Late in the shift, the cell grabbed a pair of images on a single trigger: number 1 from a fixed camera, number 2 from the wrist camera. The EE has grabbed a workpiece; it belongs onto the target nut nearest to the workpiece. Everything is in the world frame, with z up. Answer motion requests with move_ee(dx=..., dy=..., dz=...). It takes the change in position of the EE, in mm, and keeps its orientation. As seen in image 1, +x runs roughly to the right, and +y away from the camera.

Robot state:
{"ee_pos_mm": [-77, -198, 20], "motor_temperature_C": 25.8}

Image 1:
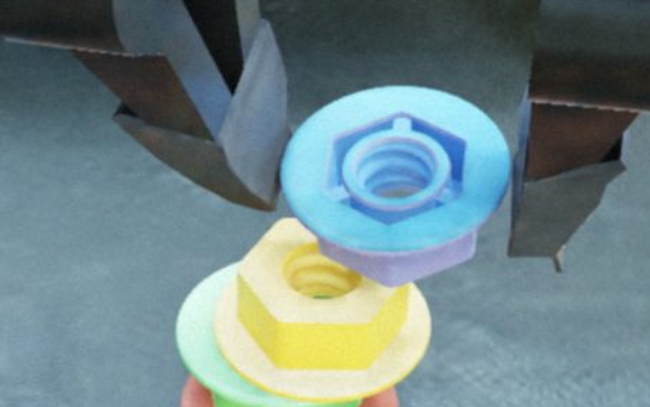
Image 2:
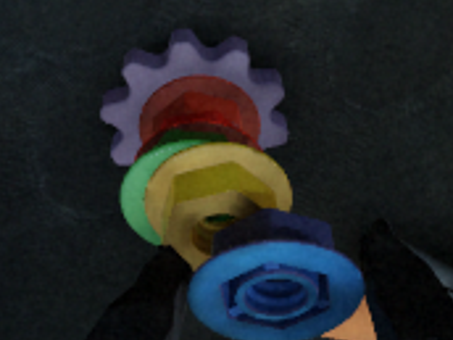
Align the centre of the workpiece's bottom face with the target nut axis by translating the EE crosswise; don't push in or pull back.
move_ee(dx=-11, dy=-1, dz=0)
